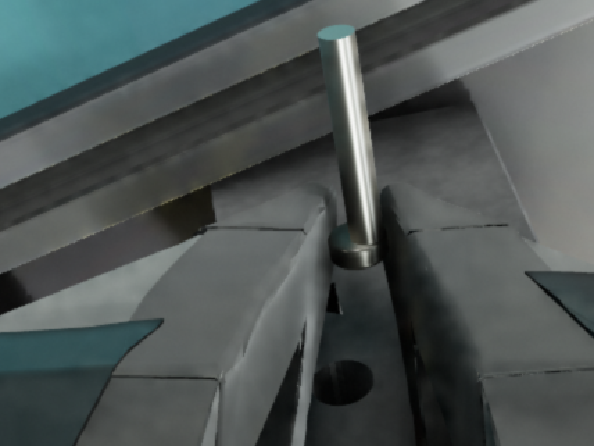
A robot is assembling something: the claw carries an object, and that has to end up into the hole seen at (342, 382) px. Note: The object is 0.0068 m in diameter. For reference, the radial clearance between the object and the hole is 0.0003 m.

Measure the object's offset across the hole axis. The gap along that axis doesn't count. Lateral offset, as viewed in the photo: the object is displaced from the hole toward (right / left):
Right
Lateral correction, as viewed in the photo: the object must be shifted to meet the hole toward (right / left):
Left
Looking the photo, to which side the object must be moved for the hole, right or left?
Left
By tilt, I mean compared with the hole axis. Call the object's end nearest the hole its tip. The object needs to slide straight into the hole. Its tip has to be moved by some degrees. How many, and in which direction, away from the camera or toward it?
7 degrees, away from the camera.
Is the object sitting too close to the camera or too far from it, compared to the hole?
Too far
